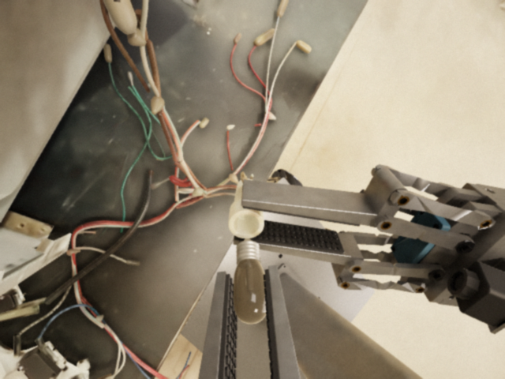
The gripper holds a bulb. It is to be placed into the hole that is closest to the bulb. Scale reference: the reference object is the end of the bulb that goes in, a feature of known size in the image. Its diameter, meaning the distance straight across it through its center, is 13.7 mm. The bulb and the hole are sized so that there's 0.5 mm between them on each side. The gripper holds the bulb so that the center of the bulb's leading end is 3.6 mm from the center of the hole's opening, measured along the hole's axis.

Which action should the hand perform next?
Swing the bulb's tail end 3 deg left and 15 deg to the near side, pivoting on its leading end. Move the bulb 0.8 mm left and 8.1 mm to the near side. Then slide it straight in.
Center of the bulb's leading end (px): [247, 239]
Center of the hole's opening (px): [246, 225]
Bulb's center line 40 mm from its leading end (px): [251, 310]
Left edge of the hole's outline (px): [233, 225]
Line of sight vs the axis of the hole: 38 deg
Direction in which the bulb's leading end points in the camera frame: [-0.07, -0.71, 0.70]
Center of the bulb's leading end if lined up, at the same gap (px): [246, 229]
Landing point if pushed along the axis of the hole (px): [247, 235]
